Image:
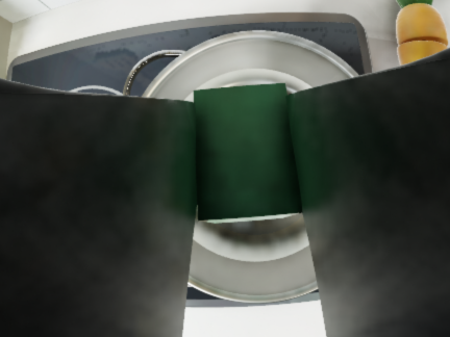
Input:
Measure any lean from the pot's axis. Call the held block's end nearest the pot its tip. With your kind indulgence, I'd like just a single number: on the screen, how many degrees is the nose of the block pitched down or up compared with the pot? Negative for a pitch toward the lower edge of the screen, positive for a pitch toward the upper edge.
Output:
-15°
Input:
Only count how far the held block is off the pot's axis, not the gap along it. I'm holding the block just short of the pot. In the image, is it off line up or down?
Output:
down
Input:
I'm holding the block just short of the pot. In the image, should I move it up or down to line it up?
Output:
up
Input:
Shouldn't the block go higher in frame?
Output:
Yes
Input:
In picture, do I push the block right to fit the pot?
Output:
Yes
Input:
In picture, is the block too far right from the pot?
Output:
No
